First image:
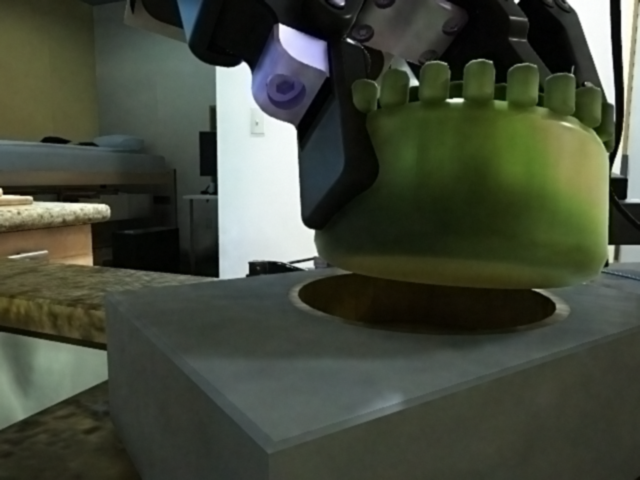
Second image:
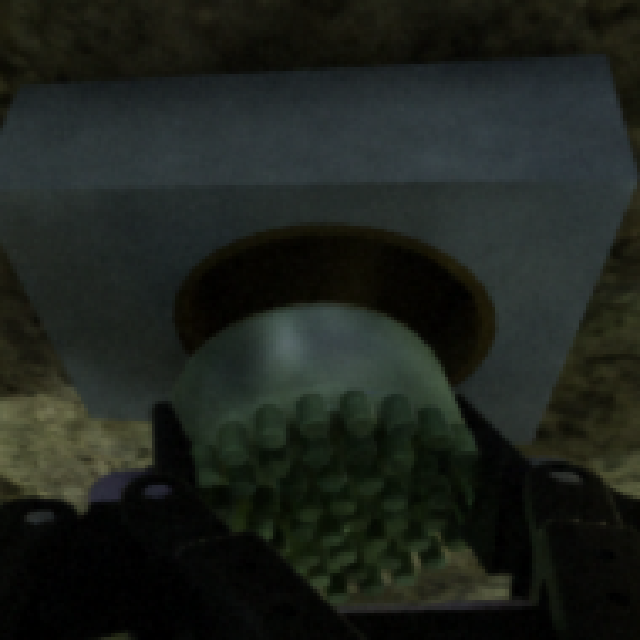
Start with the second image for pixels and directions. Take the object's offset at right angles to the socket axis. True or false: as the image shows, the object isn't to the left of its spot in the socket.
False
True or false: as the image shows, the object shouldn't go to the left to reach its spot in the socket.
True
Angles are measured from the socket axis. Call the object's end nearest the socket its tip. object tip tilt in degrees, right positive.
-13
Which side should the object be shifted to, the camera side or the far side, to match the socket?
The camera side, 14.3 mm.
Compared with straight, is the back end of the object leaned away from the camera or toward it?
Toward the camera
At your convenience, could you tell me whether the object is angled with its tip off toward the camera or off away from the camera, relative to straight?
Away
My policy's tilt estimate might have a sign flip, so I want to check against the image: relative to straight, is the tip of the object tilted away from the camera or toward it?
The tip is tilted away from the camera.
